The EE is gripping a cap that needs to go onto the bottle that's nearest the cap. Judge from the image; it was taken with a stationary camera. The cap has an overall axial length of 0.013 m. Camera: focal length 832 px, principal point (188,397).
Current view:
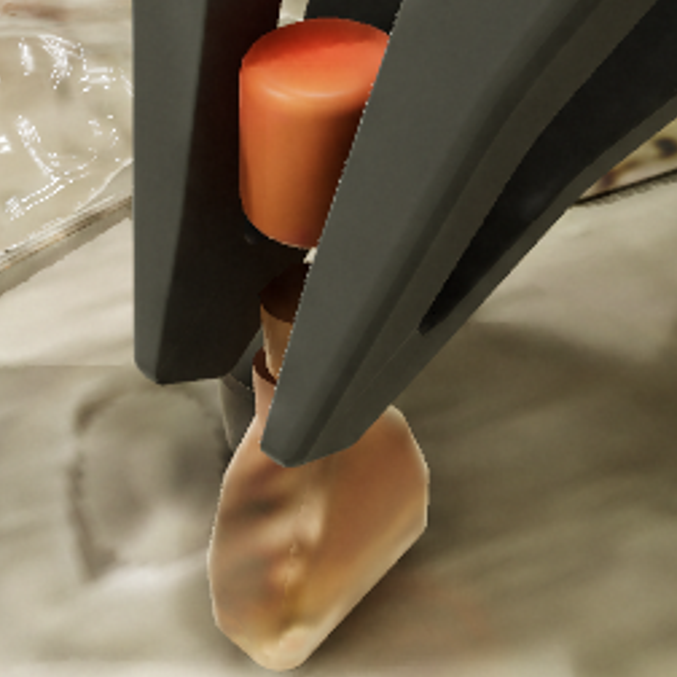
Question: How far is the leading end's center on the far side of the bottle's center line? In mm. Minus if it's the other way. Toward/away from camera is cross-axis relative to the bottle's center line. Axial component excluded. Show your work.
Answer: Leading end at (316,204), bottle at (306,292)
Gap along the axis ≈ 13.0 mm
Pushed straight on, it lands at (321,317)
Its miss has a component of 26.5 px towards the camera
Scale that way ≈ 7.01 px/mm
Offset = 26.5 / 7.01 = 3.8 mm
Answer: -3.8

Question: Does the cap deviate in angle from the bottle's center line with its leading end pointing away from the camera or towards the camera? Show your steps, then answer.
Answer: If it were straight, the cap would be seen about 54° from end-on
It's seen about 51° from end-on
Its back end leans 54 - 51 = 3° towards the camera, so its leading end points away from the camera
Answer: away

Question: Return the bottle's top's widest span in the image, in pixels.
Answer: 95

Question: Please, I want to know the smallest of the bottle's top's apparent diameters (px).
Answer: 63

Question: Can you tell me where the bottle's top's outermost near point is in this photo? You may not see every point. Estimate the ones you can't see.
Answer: (308,325)

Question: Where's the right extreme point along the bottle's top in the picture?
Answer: (355,288)

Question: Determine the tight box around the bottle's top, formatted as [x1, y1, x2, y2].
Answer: [259, 261, 354, 324]

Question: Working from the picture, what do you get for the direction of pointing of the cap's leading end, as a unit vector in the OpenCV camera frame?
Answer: [0.08, 0.61, 0.79]

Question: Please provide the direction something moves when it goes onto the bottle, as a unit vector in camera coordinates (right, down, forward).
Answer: [0.15, 0.66, 0.74]

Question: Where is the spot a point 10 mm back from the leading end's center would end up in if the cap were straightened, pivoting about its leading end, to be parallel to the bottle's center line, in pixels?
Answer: (311,93)
